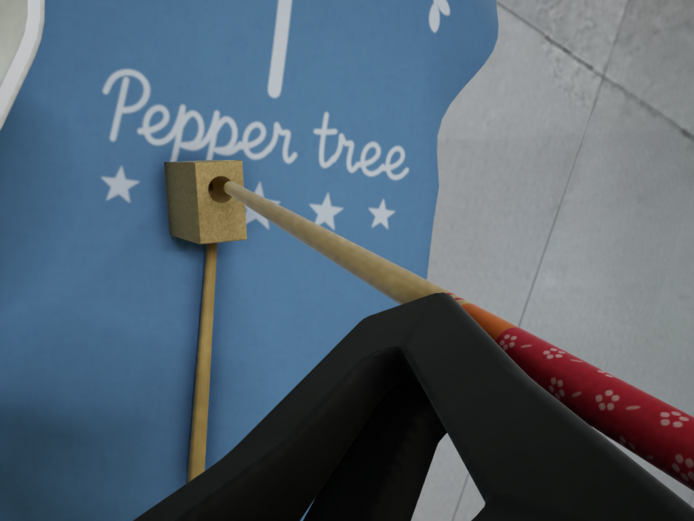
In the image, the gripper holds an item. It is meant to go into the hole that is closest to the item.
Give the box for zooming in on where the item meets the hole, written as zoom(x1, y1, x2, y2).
zoom(180, 140, 280, 240)
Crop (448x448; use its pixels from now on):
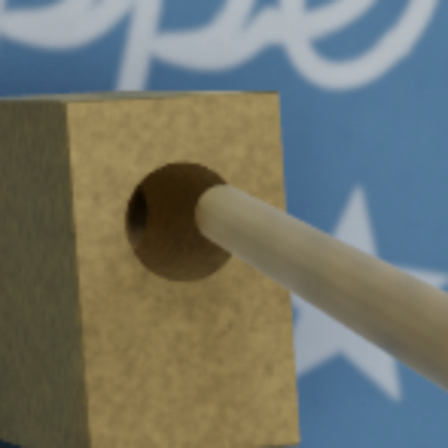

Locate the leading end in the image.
(221, 212)

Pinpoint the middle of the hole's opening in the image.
(183, 222)

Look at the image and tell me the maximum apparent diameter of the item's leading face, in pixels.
58 px

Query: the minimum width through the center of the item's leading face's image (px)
57 px

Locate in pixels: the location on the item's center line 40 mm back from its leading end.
(368, 296)

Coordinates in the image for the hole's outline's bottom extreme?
(178, 282)

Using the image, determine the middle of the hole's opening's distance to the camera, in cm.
26.1 cm

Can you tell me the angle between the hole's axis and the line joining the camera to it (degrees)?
19°

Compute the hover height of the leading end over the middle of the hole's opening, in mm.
13.2 mm

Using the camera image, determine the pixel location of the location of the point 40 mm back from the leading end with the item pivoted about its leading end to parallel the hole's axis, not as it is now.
(440, 232)

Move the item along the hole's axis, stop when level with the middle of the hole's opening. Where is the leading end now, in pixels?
(162, 207)

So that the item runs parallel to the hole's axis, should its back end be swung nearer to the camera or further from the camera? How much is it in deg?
further, 6°

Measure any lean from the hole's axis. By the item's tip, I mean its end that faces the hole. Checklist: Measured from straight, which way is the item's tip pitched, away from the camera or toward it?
The tip is pitched 6° away from the camera.

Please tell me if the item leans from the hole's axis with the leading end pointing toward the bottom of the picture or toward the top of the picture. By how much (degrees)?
up, 6°

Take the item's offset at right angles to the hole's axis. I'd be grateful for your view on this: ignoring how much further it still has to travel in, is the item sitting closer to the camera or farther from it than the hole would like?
closer

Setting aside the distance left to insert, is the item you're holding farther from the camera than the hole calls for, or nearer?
Nearer
